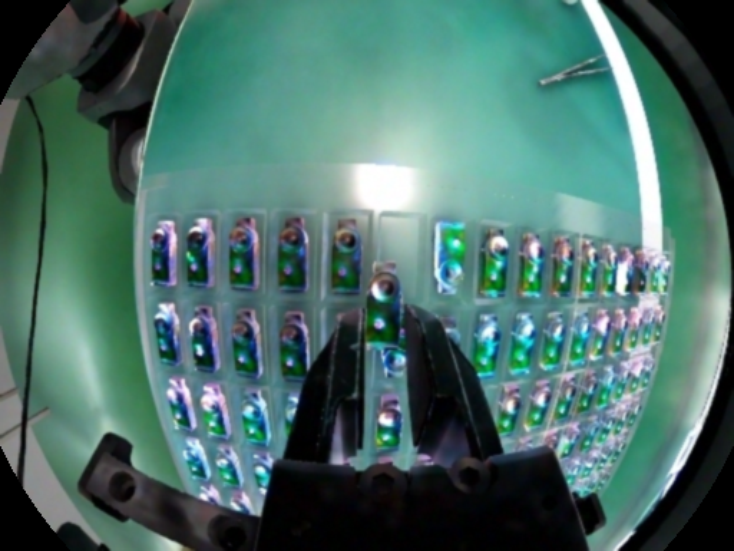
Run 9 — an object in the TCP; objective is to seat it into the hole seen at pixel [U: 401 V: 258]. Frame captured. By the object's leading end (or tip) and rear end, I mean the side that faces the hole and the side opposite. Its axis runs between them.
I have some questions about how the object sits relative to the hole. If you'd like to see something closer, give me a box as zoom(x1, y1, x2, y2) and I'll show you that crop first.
zoom(230, 130, 520, 420)
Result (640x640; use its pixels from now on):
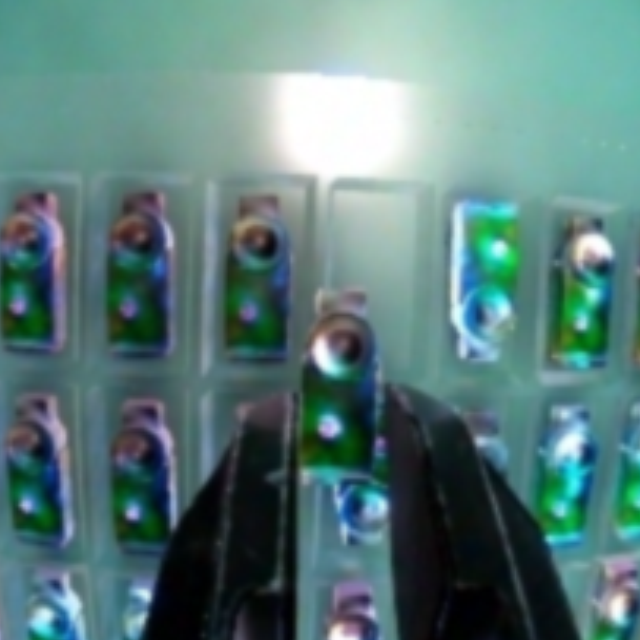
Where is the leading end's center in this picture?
(338, 382)
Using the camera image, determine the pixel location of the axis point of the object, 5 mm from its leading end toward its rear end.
(339, 385)
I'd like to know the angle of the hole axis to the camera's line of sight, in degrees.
10.9
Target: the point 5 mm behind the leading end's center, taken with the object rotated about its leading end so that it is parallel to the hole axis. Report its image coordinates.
(341, 388)
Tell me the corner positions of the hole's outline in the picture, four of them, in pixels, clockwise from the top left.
(329, 175), (435, 183), (425, 384), (321, 382)
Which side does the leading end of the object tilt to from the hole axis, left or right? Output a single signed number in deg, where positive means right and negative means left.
3.5
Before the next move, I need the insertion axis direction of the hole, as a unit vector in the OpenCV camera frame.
[-0.06, -0.09, 0.99]
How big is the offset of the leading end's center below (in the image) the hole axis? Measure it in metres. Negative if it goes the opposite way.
0.018
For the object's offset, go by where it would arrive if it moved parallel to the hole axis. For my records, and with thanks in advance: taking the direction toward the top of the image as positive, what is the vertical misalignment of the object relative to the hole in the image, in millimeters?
-18 mm
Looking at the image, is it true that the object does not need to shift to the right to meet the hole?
No
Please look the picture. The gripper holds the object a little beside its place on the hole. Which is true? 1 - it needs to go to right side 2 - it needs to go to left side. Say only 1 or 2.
1
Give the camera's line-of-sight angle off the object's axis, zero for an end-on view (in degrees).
7.2
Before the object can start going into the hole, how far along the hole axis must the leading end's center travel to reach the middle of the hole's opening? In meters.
Can't tell exactly from nearly end-on: probably 0.003 to 0.016 m. A side view would settle it.
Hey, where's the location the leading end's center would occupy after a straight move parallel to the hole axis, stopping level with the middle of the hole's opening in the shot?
(330, 370)
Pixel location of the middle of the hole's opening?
(379, 281)
